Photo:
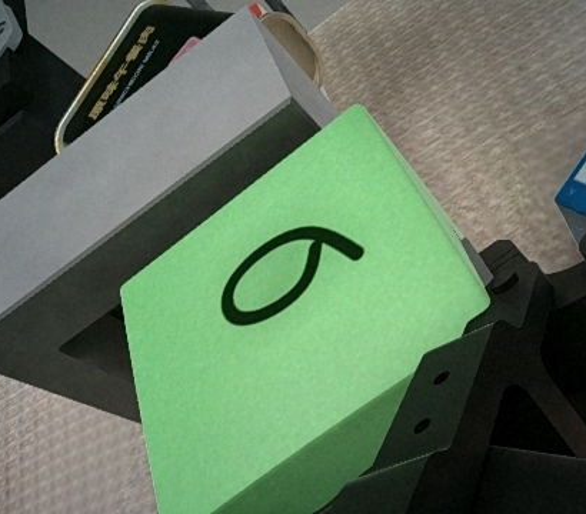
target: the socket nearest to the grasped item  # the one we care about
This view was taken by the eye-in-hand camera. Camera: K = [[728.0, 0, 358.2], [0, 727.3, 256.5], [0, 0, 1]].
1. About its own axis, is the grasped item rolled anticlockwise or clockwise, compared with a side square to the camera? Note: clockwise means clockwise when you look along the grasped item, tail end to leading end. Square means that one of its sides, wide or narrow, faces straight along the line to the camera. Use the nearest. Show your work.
Across its leading end, its midline runs from (210,346) to (426,188)
Square to the camera, that would run from (188,325) to (439,215)
So it's rolled about 18° anticlockwise
Final answer: Anticlockwise

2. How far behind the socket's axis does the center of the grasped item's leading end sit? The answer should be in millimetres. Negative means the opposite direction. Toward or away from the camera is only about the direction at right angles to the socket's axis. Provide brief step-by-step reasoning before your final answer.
Leading end at (315,269), socket at (243,325)
Gap along the axis ≈ 13.9 mm
Pushed straight in, it lands at (299,232)
Its miss has a component of 67.5 px toward the viewer
Scale that way ≈ 2.16 px/mm
Offset = 67.5 / 2.16 = 31.2 mm
Final answer: -31.2

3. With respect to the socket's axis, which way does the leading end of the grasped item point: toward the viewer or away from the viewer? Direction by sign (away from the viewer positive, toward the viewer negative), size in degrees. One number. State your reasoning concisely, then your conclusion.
If it were straight, the grasped item would be seen about 52° from end-on
It's seen about 45° from end-on
Its tail end leans 52 - 45 = 7° toward the viewer, so its leading end points away from the viewer
Final answer: 7

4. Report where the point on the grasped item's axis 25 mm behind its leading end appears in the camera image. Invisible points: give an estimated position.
(345,338)

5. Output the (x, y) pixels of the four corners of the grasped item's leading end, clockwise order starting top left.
(114,284), (357,98), (479,257), (284,394)

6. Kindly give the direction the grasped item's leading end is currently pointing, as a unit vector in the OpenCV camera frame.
[-0.33, -0.64, 0.70]

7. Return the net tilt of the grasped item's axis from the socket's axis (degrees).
7
